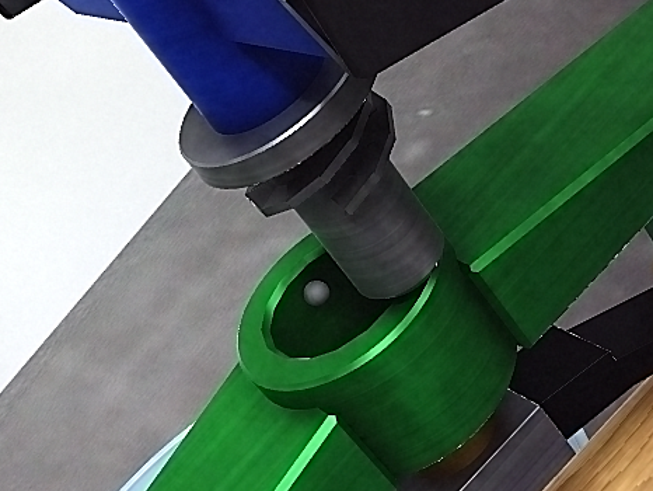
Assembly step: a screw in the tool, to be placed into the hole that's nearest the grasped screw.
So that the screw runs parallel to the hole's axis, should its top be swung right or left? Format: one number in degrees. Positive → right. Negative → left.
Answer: -1

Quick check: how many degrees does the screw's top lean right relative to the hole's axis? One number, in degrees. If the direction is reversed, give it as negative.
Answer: 1

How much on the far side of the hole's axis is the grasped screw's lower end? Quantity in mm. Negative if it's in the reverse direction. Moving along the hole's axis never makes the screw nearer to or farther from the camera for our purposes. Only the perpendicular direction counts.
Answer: -7

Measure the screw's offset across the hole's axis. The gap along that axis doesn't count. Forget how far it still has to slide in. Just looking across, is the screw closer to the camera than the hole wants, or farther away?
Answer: closer

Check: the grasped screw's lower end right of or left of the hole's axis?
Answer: right

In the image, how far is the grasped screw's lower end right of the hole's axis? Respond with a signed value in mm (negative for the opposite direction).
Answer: 8

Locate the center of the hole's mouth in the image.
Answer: (333, 292)

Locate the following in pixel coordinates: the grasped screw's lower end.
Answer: (405, 269)

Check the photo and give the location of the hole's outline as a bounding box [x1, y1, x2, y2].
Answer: [266, 230, 404, 355]

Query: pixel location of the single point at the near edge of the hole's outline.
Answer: (362, 330)

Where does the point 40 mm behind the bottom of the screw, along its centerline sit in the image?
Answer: (216, 19)

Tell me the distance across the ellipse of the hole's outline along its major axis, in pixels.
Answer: 163 px

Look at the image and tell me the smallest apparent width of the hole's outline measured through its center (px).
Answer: 89 px

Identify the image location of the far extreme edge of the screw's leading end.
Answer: (387, 248)

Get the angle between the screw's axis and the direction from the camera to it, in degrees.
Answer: 56 degrees

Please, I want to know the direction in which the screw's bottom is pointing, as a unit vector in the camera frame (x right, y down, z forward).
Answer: [0.59, 0.62, 0.52]

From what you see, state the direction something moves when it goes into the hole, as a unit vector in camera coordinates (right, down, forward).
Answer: [0.60, 0.61, 0.53]

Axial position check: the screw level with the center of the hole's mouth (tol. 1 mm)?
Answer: yes

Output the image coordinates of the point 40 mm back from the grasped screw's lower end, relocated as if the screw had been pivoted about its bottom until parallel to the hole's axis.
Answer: (212, 24)

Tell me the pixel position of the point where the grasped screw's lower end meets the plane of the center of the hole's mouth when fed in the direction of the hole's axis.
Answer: (408, 272)
